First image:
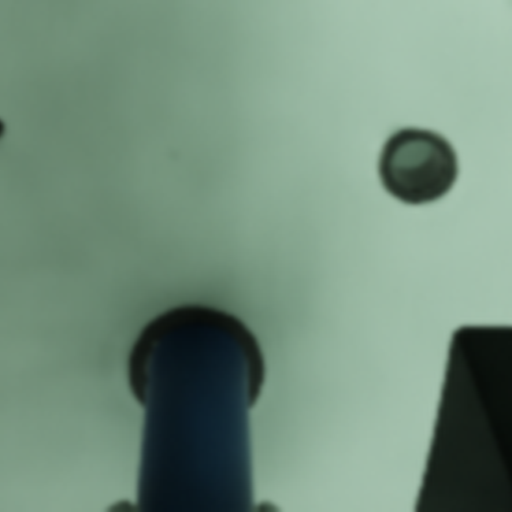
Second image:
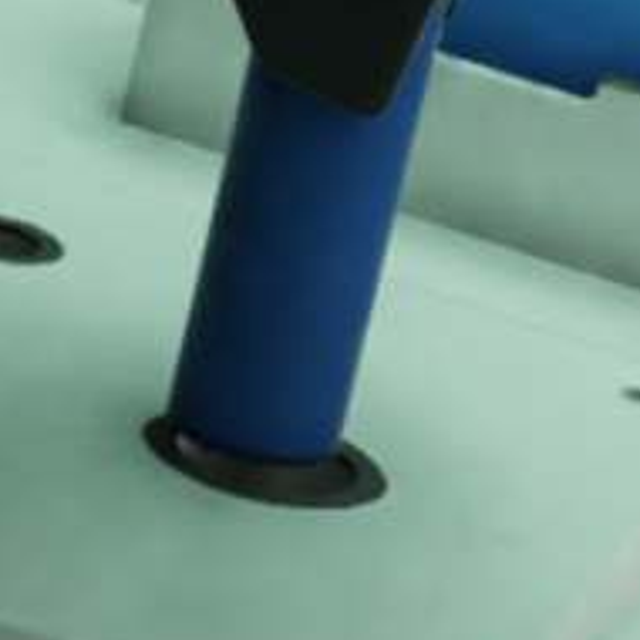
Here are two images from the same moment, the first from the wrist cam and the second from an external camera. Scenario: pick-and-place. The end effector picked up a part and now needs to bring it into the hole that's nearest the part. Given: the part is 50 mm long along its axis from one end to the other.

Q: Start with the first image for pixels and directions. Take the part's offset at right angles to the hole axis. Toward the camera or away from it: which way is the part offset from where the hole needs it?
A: Toward
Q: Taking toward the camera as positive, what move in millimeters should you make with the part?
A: -2.0 mm
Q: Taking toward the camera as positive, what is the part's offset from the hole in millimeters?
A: 2.0 mm
